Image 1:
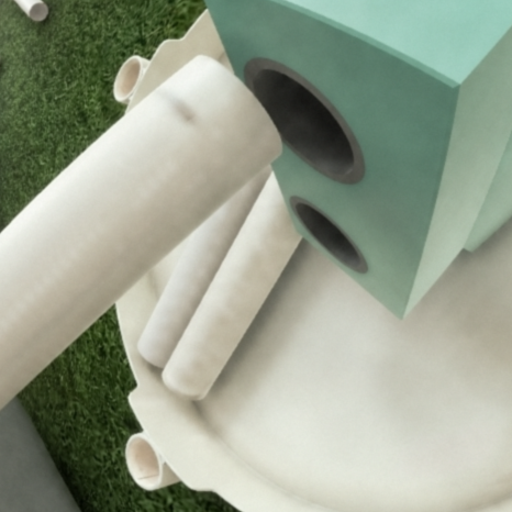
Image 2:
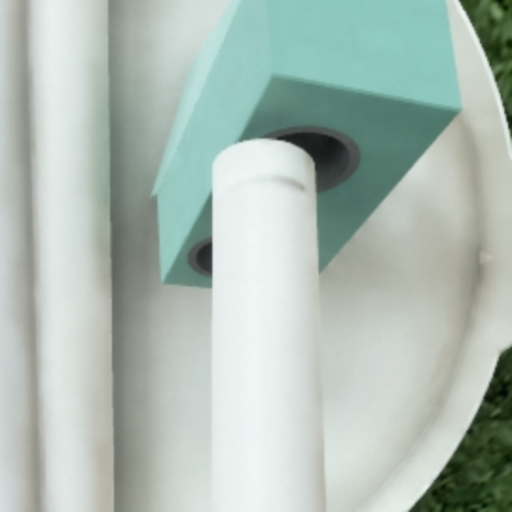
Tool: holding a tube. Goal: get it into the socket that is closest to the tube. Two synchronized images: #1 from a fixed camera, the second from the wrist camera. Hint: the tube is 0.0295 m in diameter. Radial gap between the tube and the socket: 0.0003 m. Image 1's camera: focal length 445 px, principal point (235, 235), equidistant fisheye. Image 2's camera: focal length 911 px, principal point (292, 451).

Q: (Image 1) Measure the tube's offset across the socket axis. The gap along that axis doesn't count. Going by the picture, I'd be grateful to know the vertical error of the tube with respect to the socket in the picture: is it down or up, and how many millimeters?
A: Up, 12.5 mm
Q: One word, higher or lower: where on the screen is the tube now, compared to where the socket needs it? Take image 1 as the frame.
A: higher
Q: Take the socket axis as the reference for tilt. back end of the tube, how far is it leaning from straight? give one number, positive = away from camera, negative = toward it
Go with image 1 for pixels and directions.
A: +3°
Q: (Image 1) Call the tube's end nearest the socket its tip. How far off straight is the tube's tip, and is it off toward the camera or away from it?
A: 3°, toward the camera
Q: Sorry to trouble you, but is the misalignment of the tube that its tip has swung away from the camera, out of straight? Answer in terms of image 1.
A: No
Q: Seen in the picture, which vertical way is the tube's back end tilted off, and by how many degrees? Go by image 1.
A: Up, 2°
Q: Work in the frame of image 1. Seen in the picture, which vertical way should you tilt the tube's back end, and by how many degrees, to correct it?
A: Down, 2°
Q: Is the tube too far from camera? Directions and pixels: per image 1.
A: Yes
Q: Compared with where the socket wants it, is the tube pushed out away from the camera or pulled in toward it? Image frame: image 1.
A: Pushed out
